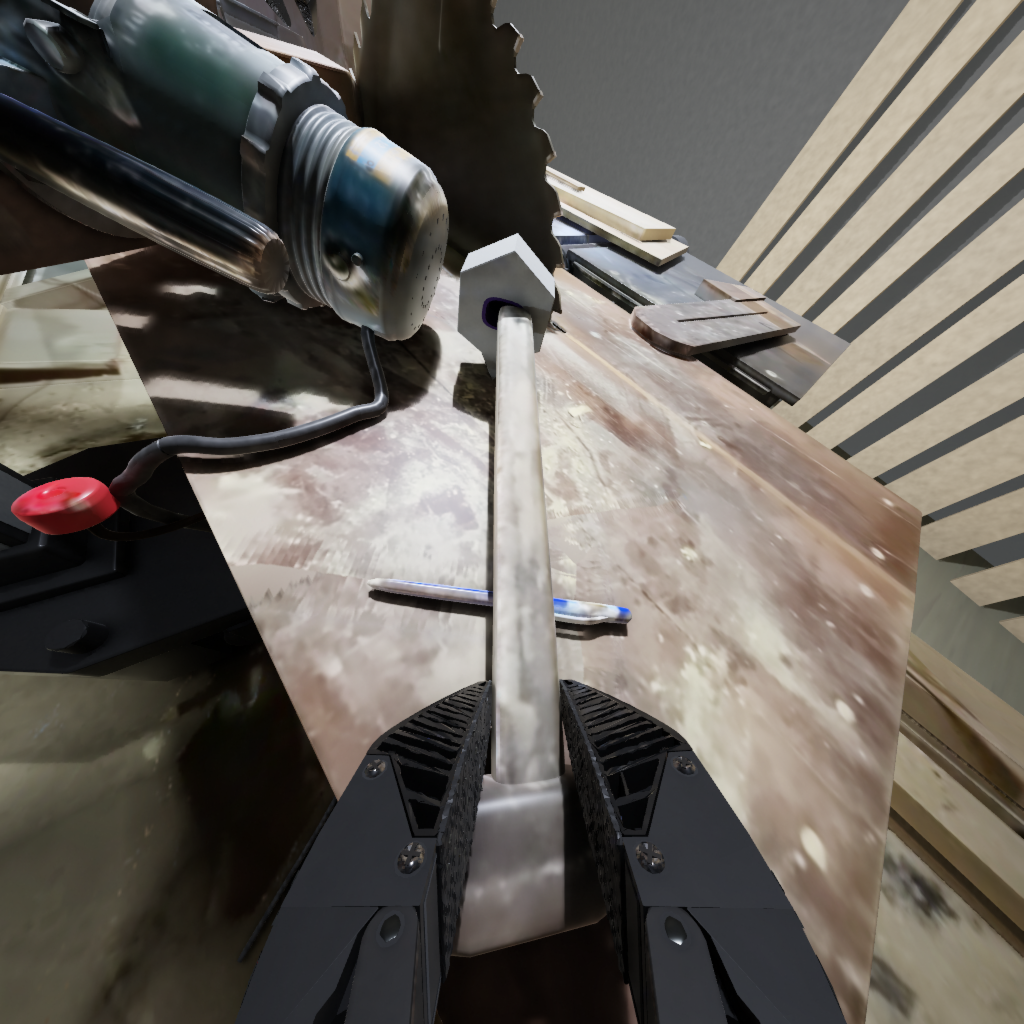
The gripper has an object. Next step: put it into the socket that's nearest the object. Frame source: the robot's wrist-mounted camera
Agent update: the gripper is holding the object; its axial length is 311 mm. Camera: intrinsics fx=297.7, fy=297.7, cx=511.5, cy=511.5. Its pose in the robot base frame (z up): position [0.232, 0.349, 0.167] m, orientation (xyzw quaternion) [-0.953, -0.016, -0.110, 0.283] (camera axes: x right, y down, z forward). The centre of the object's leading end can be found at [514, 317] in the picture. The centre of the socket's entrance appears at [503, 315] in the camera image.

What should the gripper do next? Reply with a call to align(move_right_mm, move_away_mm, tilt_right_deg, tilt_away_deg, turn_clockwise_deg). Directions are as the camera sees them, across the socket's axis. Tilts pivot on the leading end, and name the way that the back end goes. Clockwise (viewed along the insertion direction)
align(-8.5, 1.8, -6, -7, 0)

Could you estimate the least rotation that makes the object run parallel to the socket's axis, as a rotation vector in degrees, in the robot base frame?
[-6, 1, -6]

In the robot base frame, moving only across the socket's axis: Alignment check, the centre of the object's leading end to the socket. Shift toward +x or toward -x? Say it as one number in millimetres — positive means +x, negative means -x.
-8.4

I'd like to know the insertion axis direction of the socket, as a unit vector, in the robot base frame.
[0.10, 0.99, 0.00]

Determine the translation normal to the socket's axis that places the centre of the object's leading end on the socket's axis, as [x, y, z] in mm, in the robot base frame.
[-8.4, 0.9, -2.2]

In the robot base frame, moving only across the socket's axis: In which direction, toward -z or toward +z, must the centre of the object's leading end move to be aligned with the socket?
-z
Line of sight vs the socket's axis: 23°
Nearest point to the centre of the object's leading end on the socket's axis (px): [503, 317]
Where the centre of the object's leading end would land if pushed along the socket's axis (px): [514, 315]
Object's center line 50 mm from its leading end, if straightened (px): [510, 350]
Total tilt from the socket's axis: 9°
